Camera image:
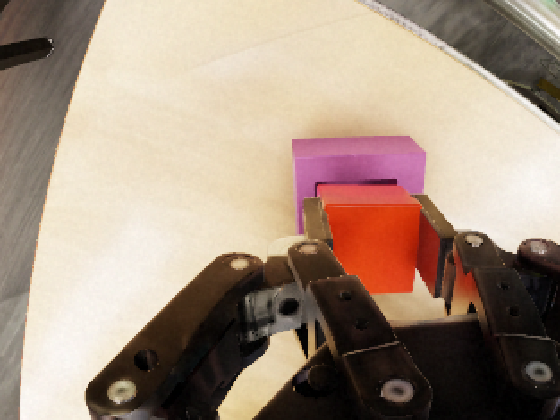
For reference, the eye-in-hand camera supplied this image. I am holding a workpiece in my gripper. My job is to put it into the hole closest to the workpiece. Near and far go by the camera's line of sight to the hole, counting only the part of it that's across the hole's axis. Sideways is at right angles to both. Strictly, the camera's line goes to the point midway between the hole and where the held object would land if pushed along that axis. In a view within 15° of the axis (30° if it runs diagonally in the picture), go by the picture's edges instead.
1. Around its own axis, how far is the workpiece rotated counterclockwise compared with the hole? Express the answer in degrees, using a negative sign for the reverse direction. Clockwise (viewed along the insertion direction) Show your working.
Across its leading end, its midline runs from [316, 226] to [398, 225]
Matched to the hole, that would run from [316, 228] to [399, 223]
So it's rolled about 3° clockwise
So: -3
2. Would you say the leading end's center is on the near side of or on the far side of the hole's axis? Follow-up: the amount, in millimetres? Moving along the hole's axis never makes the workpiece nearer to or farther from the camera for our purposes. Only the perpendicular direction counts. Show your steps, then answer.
Leading end at [358, 225], hole at [355, 218]
Gap along the axis ≈ 11.0 mm
Pushed straight in, it lands at [353, 213]
Its miss has a component of 5.1 px to the near side
Scale that way ≈ 2.16 px/mm
Offset = 5.1 / 2.16 = 2.4 mm
So: near side, 2.4 mm
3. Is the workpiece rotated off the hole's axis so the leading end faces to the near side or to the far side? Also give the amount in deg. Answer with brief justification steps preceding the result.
Leading end at [358, 225]
20 mm back along its center line: [368, 244]
If it were straight, that would be at [368, 251]
The difference has a component of 6.4 px to the near side
At about 2.43 px/mm, that's 6.4 / 2.43 = 2.6 mm
Its back end leans asin(2.6 / 20) = 7° that way, so its leading end points to the far side
So: far side, 7°
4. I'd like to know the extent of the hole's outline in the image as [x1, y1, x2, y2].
[314, 178, 397, 256]
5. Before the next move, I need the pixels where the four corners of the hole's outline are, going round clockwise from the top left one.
[314, 182], [397, 178], [393, 251], [316, 256]
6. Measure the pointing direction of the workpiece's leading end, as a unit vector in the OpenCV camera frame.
[-0.07, -0.38, 0.92]
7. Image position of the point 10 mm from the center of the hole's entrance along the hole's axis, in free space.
[360, 229]
